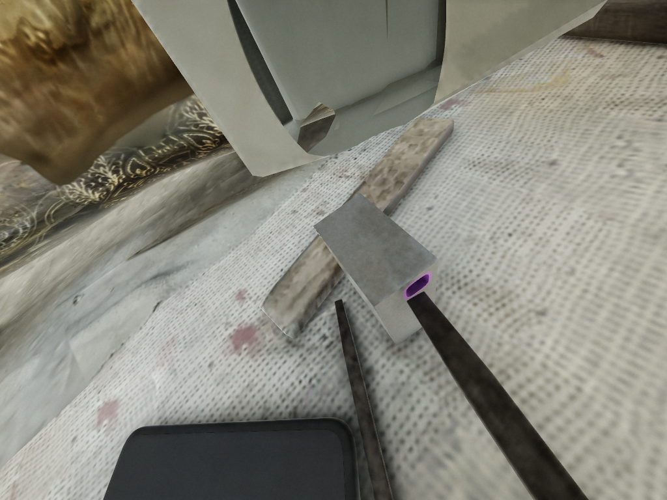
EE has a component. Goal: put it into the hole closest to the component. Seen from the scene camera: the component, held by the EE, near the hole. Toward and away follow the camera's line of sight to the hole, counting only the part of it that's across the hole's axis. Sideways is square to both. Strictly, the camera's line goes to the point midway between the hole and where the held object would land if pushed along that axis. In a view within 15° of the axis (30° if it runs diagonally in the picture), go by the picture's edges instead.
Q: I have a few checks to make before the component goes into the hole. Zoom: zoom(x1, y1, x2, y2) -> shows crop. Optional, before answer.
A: zoom(370, 250, 530, 410)
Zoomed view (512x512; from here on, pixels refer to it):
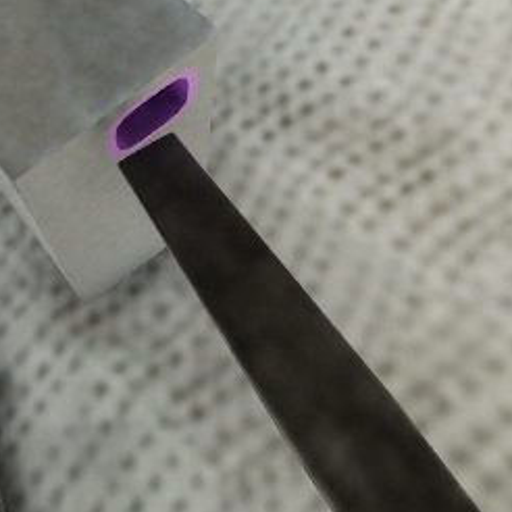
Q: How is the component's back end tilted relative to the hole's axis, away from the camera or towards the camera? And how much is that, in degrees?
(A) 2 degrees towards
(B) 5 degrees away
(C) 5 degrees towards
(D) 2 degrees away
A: B
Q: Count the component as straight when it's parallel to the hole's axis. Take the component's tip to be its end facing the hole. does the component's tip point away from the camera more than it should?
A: no
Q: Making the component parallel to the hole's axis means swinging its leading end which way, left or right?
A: Left
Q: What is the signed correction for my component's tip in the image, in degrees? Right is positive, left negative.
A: -8°
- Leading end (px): (145, 148)
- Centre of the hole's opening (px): (152, 115)
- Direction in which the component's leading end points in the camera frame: [-0.42, -0.75, 0.52]
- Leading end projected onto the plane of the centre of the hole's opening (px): (127, 129)
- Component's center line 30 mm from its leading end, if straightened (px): (418, 441)
